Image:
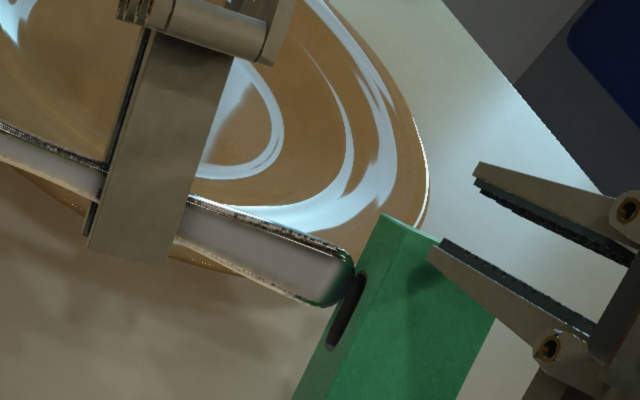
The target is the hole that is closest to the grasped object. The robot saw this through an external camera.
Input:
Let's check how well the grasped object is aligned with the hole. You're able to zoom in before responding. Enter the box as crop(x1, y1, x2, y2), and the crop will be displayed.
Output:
crop(130, 80, 450, 400)
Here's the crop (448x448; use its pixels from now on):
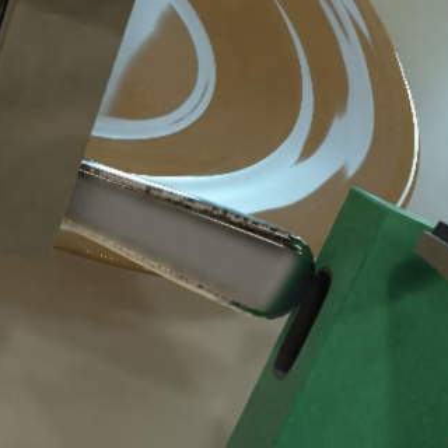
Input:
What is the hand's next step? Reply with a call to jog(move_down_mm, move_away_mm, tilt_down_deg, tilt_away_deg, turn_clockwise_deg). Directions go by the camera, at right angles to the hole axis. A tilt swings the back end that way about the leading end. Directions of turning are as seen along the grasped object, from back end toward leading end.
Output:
jog(6.6, -3.1, 0, 0, 0)
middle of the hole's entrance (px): (302, 323)
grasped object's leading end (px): (306, 289)
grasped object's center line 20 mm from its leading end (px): (220, 253)
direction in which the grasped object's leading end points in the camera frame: [0.86, 0.39, 0.33]
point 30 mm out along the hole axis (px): (172, 268)
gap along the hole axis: 0.9 mm
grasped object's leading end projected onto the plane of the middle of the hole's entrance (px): (309, 291)
